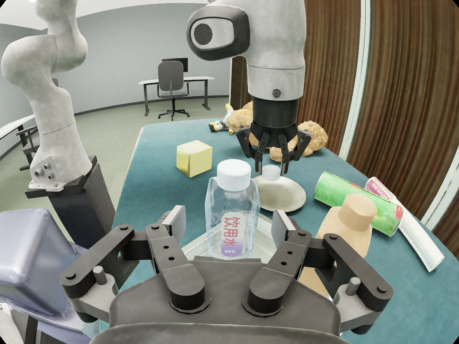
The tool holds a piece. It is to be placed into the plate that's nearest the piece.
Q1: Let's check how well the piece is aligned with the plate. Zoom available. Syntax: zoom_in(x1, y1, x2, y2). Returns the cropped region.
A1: zoom_in(190, 150, 340, 300)
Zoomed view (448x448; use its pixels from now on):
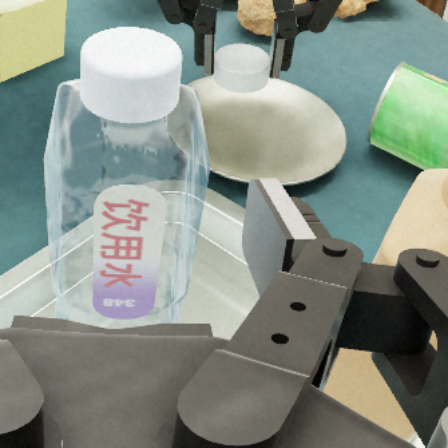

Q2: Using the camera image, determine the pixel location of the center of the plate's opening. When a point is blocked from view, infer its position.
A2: (257, 121)

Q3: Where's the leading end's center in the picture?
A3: (240, 77)

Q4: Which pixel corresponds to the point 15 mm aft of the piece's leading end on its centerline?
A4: (242, 59)

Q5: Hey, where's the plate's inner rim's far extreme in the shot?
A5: (264, 77)

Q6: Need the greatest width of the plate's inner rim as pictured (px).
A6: 177 px

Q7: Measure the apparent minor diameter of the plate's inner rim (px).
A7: 103 px

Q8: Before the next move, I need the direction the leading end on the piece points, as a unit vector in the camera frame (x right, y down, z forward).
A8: [0.03, 0.84, 0.54]

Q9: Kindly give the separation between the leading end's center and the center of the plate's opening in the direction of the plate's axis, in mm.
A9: 30 mm

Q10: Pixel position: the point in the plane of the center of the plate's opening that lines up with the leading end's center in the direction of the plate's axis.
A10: (234, 111)

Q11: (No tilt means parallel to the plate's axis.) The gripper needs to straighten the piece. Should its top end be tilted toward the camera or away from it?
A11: away

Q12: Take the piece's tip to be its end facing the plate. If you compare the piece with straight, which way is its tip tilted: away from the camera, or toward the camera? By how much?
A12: Away from the camera, 3 degrees

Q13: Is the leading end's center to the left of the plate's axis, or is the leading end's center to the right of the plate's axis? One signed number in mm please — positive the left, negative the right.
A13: 18

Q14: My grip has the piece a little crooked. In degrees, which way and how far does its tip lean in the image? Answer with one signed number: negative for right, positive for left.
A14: -3°

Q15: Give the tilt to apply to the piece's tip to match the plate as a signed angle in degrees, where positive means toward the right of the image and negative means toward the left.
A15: -3°

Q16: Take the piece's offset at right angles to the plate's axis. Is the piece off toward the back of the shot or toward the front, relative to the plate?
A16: Toward the back

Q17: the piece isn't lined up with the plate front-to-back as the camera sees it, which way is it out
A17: back, away from the camera
